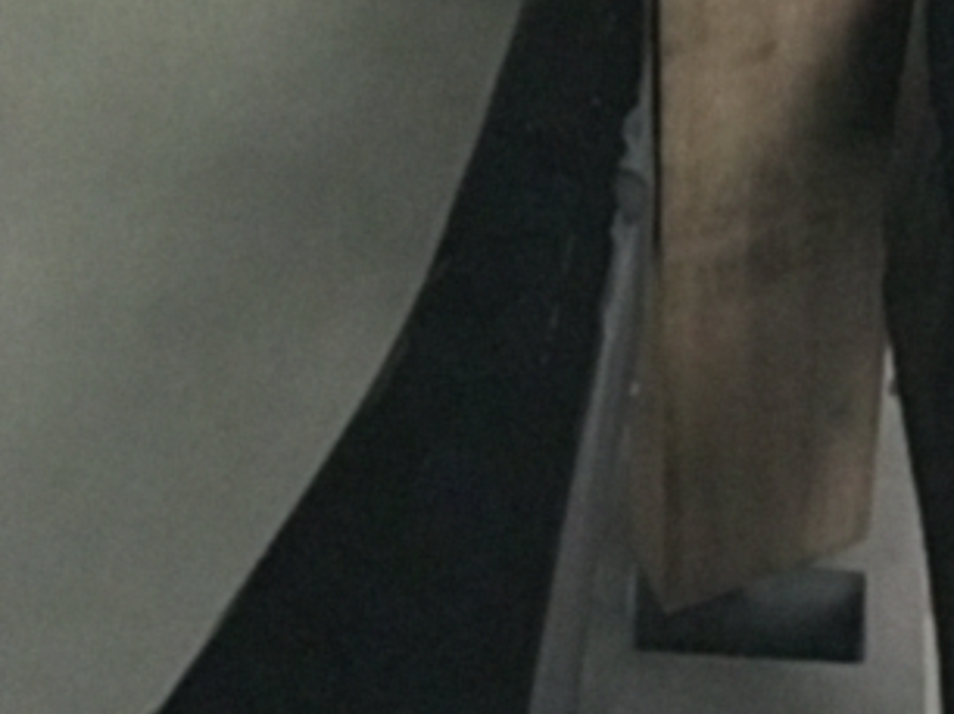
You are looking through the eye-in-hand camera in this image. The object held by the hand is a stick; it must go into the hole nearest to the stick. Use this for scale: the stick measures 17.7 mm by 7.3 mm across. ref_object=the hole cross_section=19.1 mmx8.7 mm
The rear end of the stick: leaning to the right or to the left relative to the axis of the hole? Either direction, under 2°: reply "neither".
neither
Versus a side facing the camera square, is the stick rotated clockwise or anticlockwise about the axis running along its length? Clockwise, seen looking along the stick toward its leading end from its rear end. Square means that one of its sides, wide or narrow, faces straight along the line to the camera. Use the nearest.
Anticlockwise
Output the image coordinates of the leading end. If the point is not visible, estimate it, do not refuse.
(750, 543)
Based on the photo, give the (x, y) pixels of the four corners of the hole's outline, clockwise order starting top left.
(633, 556), (866, 571), (865, 665), (622, 649)
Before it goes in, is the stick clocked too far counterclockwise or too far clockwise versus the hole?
counterclockwise
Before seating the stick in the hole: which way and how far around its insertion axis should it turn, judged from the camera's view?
clockwise 27°
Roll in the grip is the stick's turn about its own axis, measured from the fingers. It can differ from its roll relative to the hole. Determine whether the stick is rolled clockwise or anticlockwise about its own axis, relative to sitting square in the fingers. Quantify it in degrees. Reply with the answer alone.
25° anticlockwise
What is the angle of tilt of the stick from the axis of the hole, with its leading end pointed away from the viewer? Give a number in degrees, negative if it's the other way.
+1
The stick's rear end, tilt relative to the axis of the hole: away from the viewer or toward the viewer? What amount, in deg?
1° toward
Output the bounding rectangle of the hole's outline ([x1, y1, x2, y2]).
[622, 556, 866, 665]
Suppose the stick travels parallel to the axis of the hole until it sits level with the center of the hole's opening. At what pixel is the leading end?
(748, 592)
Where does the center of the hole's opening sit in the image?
(746, 609)
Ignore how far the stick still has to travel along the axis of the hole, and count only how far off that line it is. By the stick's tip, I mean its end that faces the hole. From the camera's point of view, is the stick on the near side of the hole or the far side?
The far side.
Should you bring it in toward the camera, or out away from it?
In toward the camera
